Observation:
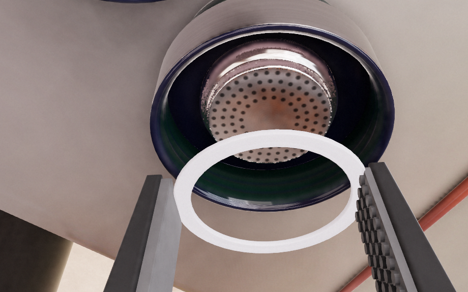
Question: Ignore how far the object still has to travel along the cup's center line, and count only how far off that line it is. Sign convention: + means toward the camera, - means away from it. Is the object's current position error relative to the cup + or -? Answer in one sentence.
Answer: The error is -.

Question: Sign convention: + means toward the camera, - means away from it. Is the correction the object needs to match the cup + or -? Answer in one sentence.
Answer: The correction is +.

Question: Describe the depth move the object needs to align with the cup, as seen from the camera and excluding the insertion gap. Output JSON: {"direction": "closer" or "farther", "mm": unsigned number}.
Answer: {"direction": "closer", "mm": 20.8}

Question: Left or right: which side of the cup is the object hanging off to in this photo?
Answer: left

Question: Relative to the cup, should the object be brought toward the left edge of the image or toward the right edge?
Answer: It should be brought toward the right edge.

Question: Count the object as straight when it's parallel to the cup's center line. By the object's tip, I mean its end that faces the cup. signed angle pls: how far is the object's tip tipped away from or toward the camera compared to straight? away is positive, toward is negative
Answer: -3.9°
